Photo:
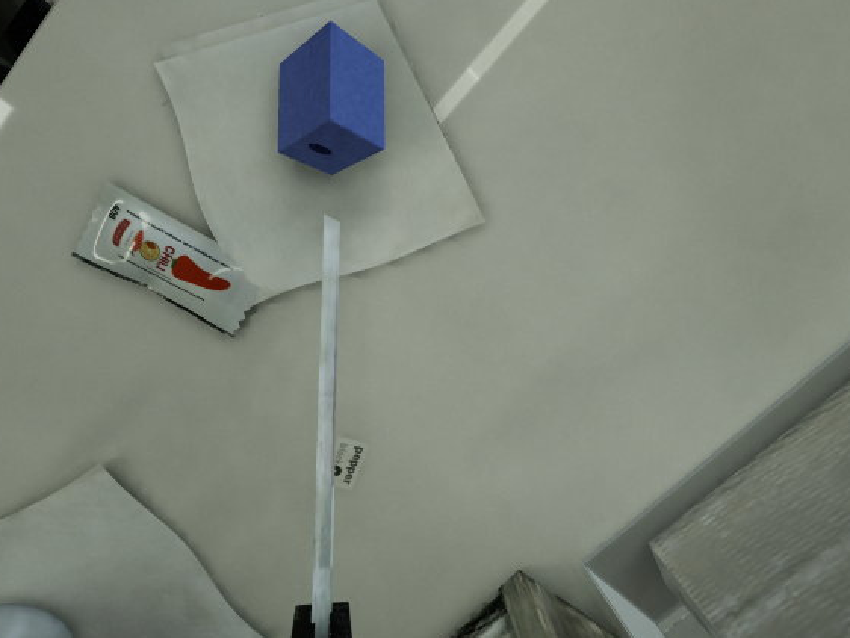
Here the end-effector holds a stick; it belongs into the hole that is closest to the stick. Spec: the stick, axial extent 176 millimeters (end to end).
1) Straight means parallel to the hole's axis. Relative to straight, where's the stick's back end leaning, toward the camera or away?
It's leaning toward the camera.
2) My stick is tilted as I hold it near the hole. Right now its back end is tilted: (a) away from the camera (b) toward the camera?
b
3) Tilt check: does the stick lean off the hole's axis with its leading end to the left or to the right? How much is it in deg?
1° right
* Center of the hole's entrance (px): (320, 149)
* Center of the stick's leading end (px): (332, 218)
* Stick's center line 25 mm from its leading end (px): (330, 273)
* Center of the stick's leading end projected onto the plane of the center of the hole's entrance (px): (332, 149)
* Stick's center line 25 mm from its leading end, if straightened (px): (331, 276)
